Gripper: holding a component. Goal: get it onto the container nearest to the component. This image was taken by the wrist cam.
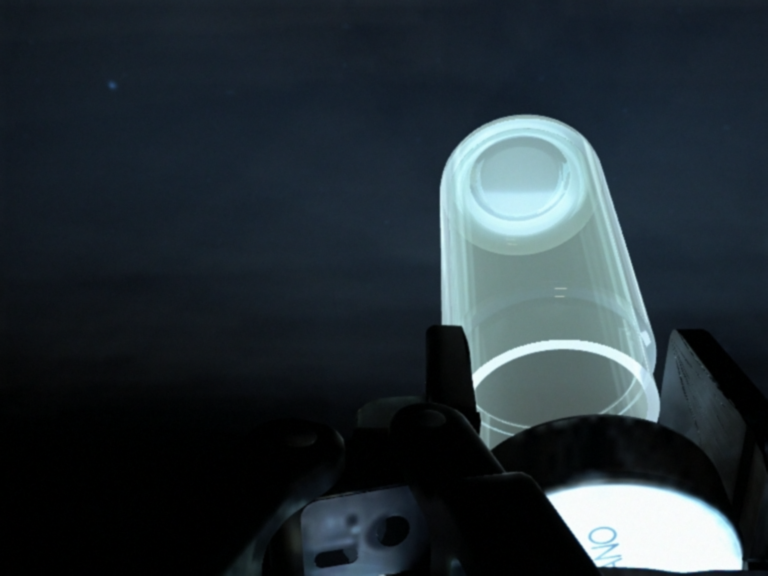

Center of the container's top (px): [555, 416]
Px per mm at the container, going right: 5.4
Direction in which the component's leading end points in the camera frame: [0.03, -0.57, 0.82]
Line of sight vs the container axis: 46.3 deg
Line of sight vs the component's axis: 49.9 deg
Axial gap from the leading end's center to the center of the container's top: 21.9 mm
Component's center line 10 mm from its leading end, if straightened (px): [595, 559]
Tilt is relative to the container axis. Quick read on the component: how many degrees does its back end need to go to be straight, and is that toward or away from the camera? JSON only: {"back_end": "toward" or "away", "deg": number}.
{"back_end": "away", "deg": 2.4}
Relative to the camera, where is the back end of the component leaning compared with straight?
Toward the camera
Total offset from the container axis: 2.9 mm
